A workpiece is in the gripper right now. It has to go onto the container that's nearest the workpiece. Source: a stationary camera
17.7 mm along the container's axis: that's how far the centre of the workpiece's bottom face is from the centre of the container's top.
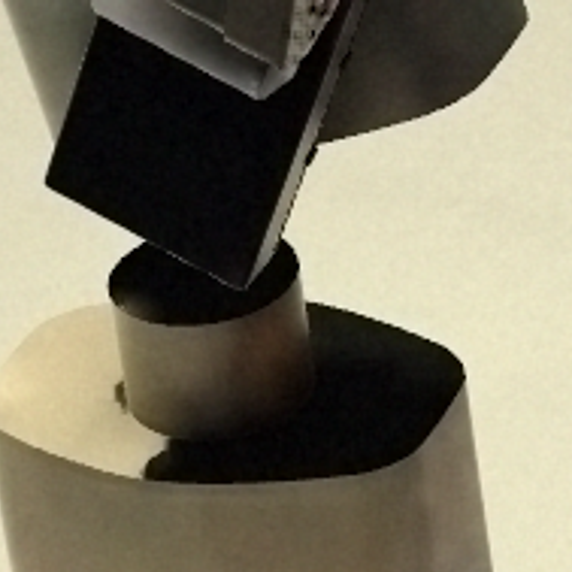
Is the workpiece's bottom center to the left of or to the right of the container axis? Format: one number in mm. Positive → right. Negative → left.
10.6
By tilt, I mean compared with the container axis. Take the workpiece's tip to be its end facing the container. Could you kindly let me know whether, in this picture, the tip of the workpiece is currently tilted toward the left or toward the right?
The tip is tilted toward the right.
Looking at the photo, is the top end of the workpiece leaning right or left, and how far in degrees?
Left, 10°
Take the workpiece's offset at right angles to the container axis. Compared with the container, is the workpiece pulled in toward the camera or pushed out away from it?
Pushed out
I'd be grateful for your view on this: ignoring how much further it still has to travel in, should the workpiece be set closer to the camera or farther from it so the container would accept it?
closer
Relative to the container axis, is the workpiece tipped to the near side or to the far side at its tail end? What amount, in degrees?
6 deg to the far side
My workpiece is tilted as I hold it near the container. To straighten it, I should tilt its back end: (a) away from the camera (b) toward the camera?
b
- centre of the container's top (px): (202, 273)
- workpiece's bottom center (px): (287, 76)
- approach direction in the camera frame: [0.12, 0.80, 0.58]
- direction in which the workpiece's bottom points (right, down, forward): [0.30, 0.82, 0.49]
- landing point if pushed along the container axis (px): (312, 240)
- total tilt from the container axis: 12 deg
